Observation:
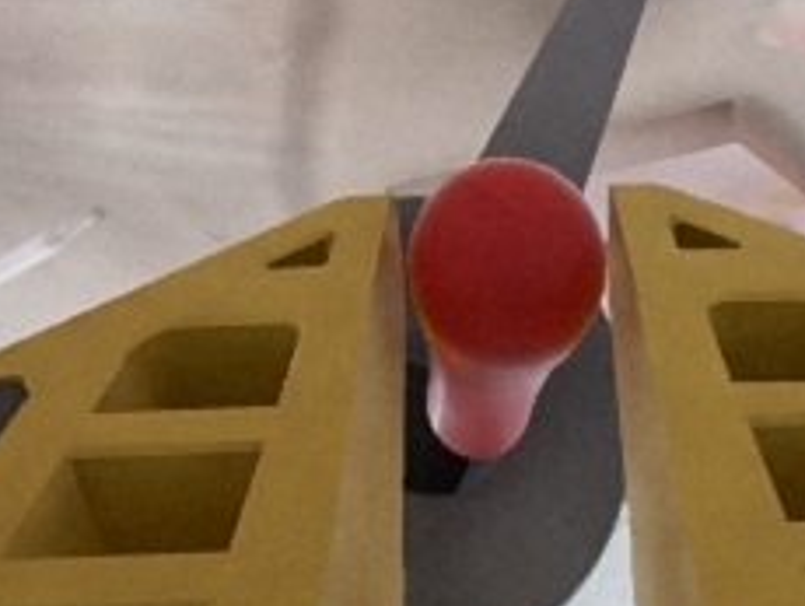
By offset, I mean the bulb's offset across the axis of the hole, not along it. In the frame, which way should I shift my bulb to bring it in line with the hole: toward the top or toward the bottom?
top
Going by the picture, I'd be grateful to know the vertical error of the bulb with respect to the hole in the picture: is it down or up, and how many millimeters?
Down, 1.2 mm
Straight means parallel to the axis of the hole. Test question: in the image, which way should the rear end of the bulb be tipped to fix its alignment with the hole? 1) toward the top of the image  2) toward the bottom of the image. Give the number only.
2
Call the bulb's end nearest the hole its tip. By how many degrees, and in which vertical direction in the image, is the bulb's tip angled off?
7° down
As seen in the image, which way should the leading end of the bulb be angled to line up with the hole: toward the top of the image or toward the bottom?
top
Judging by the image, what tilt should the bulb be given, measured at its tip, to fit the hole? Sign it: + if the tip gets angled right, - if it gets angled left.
-7°
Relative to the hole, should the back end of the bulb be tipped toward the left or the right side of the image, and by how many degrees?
Toward the right side, 7 degrees
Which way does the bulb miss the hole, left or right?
right
